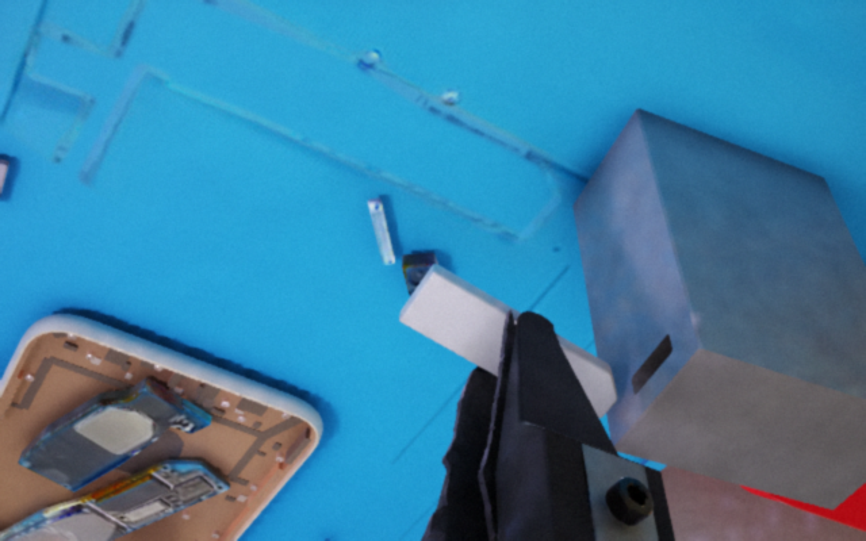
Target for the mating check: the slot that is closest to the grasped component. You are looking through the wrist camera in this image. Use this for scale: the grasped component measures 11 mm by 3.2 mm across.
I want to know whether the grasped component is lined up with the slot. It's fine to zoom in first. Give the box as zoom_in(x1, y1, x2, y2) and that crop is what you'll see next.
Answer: zoom_in(390, 121, 810, 541)
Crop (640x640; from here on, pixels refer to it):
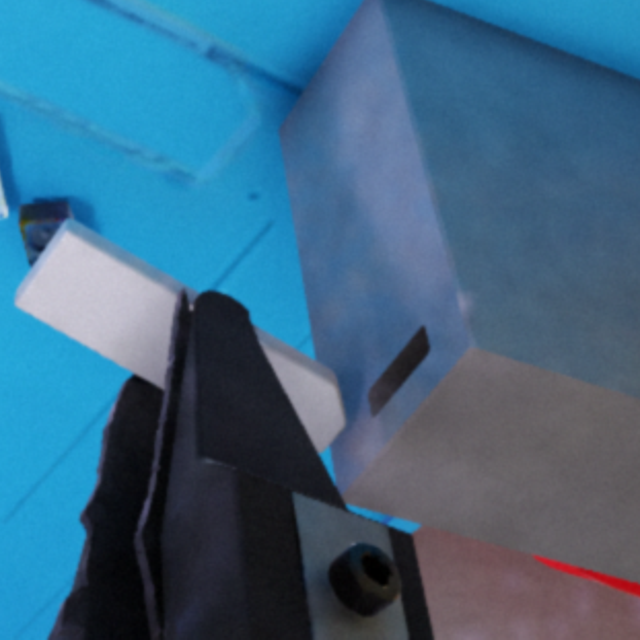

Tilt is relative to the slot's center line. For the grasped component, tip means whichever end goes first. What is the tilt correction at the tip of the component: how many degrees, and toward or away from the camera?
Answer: 4° away from the camera

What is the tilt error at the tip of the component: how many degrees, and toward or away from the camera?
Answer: 4° toward the camera

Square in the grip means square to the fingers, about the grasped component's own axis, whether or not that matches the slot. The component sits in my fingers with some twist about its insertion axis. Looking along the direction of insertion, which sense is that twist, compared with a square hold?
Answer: Counterclockwise

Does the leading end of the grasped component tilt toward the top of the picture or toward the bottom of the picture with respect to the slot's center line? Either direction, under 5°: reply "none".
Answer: Down

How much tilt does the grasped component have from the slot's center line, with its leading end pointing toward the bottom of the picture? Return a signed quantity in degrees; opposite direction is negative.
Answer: 13

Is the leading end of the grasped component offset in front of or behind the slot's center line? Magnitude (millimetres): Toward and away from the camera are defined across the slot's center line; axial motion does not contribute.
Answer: Behind, 7.1 mm

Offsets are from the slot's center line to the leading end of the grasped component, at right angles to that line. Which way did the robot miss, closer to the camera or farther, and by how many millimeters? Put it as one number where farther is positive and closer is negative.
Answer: +7.1 mm

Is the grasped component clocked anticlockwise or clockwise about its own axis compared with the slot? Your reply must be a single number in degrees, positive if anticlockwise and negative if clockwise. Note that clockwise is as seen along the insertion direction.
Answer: 13

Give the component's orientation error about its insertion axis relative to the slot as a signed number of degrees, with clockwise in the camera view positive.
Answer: -13°
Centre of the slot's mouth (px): (398, 372)
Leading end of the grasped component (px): (336, 429)
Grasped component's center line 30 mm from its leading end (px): (104, 296)
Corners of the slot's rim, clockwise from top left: (424, 323), (430, 350), (372, 420), (367, 392)
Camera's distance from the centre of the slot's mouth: 16.9 cm
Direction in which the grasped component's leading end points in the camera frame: [0.85, 0.49, 0.18]
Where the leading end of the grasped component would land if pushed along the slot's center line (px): (348, 432)
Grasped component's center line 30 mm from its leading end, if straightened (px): (84, 357)
